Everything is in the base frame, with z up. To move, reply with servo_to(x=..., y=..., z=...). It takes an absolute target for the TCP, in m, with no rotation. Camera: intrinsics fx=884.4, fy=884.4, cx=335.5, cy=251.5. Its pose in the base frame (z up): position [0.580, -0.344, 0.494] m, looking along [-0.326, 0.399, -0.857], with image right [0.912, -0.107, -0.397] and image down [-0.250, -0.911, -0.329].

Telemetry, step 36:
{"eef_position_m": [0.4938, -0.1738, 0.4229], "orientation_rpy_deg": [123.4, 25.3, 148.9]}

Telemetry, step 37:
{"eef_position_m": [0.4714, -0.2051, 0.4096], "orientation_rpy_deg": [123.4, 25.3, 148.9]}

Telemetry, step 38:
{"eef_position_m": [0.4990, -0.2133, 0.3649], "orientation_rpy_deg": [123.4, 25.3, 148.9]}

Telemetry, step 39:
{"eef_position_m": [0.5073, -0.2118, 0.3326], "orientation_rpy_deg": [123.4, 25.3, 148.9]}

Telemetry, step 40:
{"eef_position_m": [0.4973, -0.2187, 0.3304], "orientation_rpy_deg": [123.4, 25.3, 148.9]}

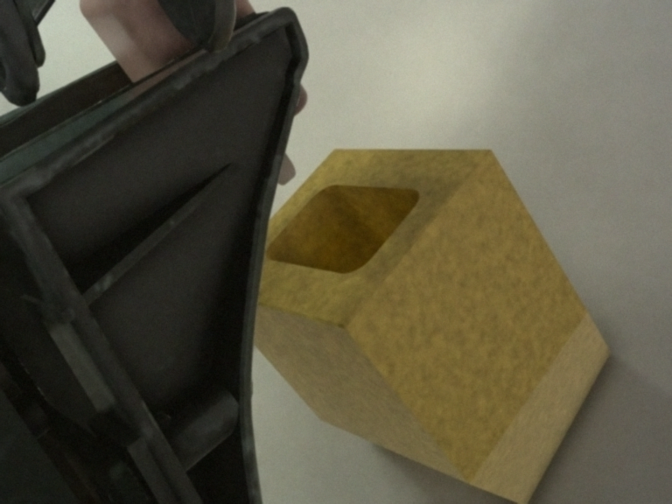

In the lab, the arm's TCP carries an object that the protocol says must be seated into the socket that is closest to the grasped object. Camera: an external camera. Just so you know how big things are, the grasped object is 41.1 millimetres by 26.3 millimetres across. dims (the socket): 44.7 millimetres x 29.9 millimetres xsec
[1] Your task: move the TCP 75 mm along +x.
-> servo_to(x=0.5723, y=-0.2187, z=0.3304)

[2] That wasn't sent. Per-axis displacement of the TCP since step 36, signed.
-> [0.0035, -0.0449, -0.0925]
